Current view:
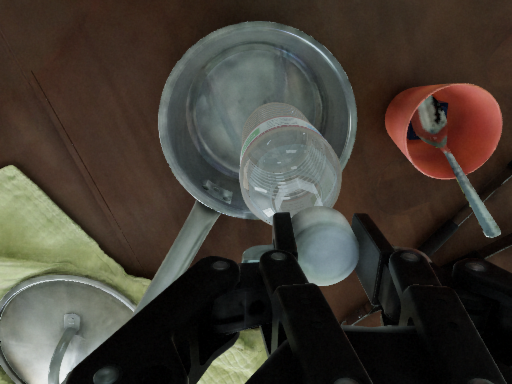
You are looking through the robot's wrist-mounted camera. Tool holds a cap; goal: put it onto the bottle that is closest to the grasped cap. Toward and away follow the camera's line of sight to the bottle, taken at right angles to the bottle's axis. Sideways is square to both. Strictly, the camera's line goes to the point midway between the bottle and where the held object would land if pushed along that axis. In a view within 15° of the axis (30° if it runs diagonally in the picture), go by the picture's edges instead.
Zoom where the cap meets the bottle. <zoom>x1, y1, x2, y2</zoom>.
<zoom>250, 160, 380, 290</zoom>
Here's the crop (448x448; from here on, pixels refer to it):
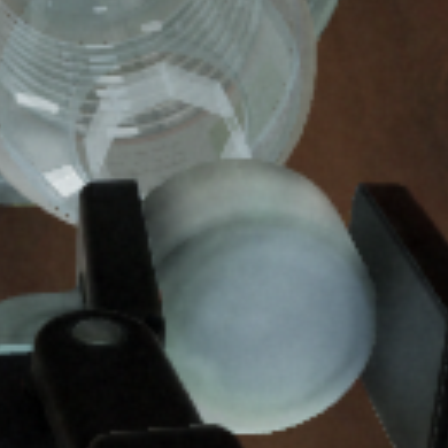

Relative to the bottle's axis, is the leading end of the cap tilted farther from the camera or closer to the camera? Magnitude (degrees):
0°

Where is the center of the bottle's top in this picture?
(172, 167)

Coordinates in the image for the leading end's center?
(230, 266)

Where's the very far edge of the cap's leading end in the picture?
(264, 363)

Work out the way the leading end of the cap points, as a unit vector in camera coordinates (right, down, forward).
[-0.02, -0.34, 0.94]

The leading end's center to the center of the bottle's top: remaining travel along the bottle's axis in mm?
33.5 mm

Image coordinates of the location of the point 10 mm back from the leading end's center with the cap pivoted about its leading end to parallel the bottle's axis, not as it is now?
(244, 303)

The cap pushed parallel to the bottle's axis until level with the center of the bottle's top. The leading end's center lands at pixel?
(194, 166)

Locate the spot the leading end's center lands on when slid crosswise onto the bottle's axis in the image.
(205, 266)
